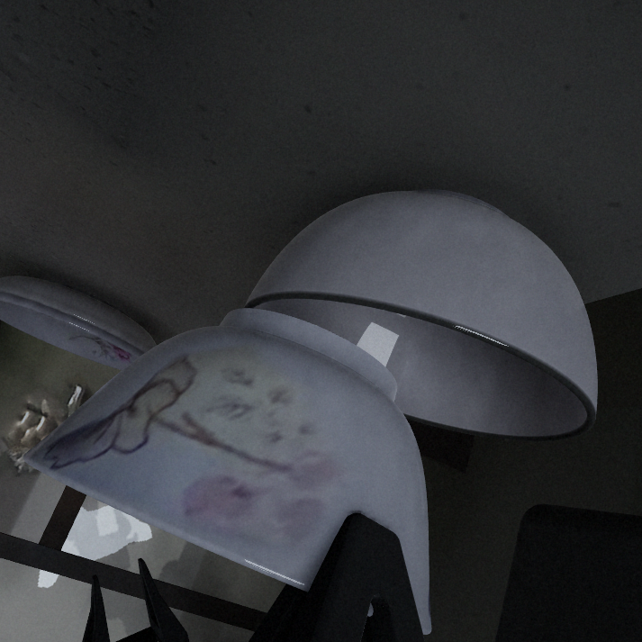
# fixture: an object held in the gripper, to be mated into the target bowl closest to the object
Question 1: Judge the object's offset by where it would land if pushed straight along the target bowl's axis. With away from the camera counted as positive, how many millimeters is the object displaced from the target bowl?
-3.2 mm
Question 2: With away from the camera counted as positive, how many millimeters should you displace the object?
3.2 mm
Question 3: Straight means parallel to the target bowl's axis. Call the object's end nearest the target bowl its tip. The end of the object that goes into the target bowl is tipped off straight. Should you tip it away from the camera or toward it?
toward
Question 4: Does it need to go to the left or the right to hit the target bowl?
right
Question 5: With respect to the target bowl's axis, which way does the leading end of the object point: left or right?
Right
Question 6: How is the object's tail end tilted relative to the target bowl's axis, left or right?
Left
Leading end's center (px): [310, 355]
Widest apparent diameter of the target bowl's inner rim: 353 px
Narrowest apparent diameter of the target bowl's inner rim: 96 px
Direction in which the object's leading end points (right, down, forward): [0.37, -0.85, 0.37]
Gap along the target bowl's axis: 3.0 mm
